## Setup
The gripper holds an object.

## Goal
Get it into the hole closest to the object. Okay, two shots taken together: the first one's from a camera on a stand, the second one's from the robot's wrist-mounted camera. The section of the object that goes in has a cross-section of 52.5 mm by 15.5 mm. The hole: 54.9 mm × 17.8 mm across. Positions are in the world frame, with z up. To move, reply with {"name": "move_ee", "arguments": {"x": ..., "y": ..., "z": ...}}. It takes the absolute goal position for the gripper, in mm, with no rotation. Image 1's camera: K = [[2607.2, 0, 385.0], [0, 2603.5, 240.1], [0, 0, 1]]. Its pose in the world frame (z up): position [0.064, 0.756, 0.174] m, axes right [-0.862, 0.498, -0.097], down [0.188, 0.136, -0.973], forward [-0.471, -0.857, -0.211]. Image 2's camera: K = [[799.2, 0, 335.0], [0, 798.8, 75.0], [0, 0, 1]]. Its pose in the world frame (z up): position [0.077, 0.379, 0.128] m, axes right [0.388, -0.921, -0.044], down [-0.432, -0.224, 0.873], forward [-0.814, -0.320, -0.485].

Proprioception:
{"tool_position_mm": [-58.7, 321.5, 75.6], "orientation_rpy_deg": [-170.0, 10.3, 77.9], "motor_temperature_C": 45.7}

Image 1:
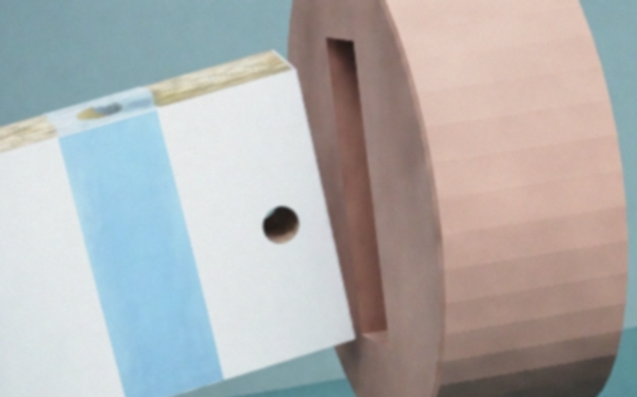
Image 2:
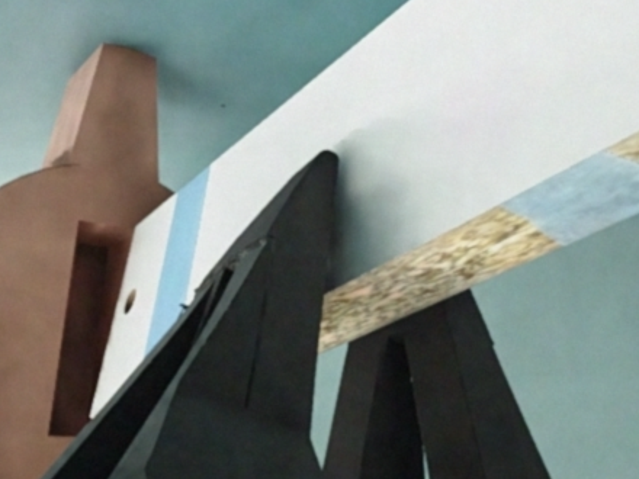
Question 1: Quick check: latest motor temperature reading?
45.7 C
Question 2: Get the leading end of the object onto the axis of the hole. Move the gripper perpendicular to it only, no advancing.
{"name": "move_ee", "arguments": {"x": -56.5, "y": 331.4, "z": 77.0}}
